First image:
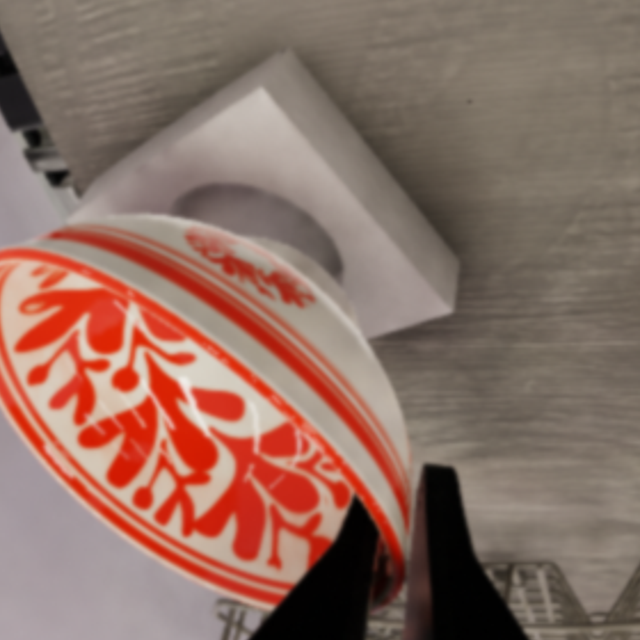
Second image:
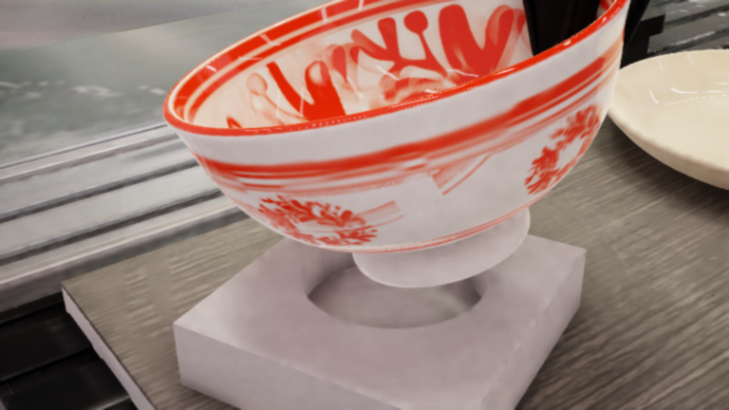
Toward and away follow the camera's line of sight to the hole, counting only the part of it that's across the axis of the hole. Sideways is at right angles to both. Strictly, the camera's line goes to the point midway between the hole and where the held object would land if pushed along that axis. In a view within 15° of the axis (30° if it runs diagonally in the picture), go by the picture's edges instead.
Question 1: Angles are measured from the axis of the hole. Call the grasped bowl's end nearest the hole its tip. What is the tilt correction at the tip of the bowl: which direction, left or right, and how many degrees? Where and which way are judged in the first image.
Left, 14°

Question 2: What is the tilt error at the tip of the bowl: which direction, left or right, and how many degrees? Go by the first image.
Right, 14°

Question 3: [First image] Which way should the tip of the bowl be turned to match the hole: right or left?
Left

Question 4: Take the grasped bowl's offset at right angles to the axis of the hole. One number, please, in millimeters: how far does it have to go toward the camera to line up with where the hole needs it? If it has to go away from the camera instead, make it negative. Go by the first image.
+2.3 mm

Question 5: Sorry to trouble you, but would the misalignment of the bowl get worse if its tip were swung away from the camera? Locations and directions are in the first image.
Yes

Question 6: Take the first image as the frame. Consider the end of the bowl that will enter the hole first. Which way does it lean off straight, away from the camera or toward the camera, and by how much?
Away from the camera, 3°

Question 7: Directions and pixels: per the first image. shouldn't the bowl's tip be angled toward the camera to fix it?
yes

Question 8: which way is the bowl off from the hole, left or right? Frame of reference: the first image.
right

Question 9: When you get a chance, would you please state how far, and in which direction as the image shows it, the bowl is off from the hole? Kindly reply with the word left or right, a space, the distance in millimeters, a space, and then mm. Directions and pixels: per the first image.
right 13.0 mm

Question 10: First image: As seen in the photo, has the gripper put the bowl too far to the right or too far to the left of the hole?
It has put it too far to the right.
